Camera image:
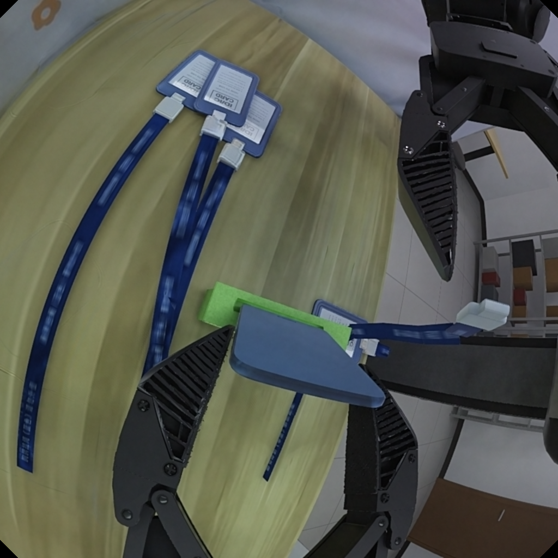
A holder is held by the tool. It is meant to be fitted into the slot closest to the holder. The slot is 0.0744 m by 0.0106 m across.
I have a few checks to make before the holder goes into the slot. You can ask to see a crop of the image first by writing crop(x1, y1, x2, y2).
crop(200, 190, 440, 430)
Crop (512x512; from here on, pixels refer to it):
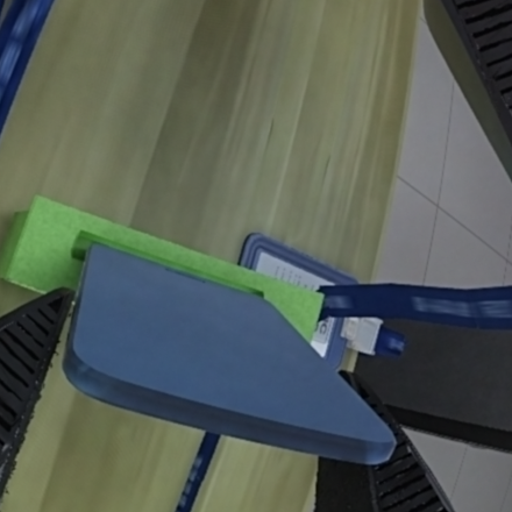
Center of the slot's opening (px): (170, 275)
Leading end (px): (179, 276)
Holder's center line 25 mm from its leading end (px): (189, 296)
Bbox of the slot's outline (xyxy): [68, 228, 265, 319]
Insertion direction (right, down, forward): [-0.21, 0.20, 0.96]
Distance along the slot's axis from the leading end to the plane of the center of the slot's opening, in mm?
Hard to tell from nearly end-on: probably 0 to 19 mm. A look from the side would settle it.
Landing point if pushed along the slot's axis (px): (177, 277)
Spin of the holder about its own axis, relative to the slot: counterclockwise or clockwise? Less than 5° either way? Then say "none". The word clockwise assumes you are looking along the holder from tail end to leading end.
none
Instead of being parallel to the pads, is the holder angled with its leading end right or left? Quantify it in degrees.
0°
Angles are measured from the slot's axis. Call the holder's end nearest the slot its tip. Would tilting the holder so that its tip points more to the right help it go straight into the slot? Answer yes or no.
no
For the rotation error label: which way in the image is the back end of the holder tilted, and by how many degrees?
Left, 6°
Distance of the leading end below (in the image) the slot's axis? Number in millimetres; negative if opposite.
0
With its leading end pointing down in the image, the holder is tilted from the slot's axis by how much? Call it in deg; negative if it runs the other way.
-17
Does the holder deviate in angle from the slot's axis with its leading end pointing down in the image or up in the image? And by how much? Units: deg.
17° up
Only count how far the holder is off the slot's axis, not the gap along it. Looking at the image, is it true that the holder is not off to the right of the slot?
No
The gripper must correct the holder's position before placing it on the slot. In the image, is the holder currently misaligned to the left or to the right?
To the right
